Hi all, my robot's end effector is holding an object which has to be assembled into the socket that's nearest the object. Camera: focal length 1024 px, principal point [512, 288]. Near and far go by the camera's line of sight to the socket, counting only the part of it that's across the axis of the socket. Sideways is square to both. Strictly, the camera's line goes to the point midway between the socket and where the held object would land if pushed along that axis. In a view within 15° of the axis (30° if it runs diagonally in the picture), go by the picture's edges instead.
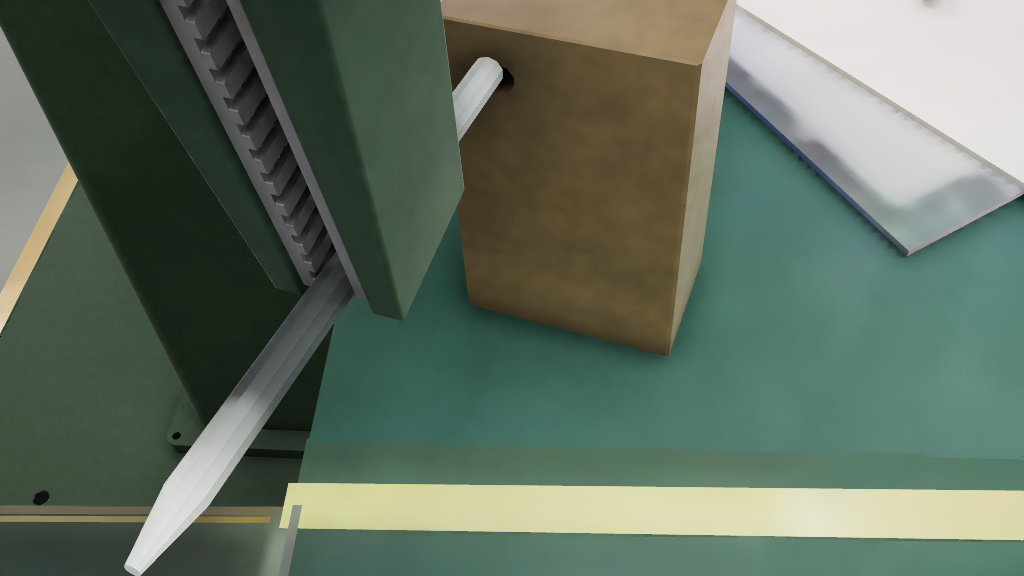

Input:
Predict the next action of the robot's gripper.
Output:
Tilt the object's tail end 2° right and 5° to the far side, pivoting on its leading end. Shift the object 2.0 mm right and 3.7 mm to the far side. Then push it straight in.

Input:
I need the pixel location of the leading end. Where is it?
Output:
[490, 68]

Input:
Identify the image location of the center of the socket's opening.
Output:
[497, 79]

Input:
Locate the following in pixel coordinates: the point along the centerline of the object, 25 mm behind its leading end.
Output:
[431, 151]

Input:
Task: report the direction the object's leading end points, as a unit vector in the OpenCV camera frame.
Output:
[0.35, -0.66, 0.67]

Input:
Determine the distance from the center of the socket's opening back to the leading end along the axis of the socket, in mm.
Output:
2.6

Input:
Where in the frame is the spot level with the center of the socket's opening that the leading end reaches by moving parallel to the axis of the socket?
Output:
[495, 59]

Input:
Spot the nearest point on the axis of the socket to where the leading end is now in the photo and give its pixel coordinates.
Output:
[491, 87]

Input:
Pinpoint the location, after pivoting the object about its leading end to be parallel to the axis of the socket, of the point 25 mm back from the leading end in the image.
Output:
[432, 162]
